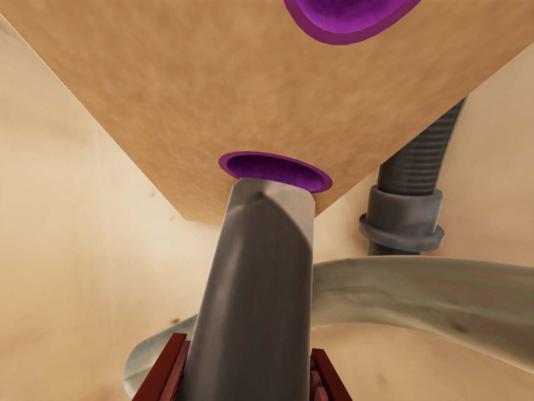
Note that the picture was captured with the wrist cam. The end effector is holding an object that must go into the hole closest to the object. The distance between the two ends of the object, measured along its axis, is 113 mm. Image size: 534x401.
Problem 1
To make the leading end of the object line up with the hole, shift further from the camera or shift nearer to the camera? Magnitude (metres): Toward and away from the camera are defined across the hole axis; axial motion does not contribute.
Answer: 0.0030 m nearer
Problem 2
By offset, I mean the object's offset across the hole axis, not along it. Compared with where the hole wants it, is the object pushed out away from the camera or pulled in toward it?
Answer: Pushed out
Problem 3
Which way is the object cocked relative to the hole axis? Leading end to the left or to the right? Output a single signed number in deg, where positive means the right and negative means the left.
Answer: +1
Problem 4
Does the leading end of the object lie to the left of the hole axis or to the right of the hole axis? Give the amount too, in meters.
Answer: 0.0003 m right
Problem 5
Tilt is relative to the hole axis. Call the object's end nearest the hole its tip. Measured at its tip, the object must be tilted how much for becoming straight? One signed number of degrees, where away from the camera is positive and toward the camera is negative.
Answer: +7°
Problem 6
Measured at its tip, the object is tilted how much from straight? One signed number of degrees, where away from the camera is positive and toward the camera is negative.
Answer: -7°
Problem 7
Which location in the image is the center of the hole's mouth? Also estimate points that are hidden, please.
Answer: [276, 175]
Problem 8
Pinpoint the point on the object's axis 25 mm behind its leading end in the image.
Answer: [265, 255]
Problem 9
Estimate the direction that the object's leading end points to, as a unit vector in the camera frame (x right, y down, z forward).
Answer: [0.15, -0.93, 0.32]
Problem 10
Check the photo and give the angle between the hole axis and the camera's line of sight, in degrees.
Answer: 55
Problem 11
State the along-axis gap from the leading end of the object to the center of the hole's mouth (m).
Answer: 0.0027
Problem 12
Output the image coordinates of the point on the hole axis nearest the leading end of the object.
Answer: [275, 181]
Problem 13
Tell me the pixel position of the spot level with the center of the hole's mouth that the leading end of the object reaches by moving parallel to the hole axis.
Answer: [276, 180]
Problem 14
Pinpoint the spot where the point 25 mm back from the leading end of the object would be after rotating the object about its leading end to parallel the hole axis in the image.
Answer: [267, 254]
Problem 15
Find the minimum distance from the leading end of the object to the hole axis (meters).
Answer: 0.0030
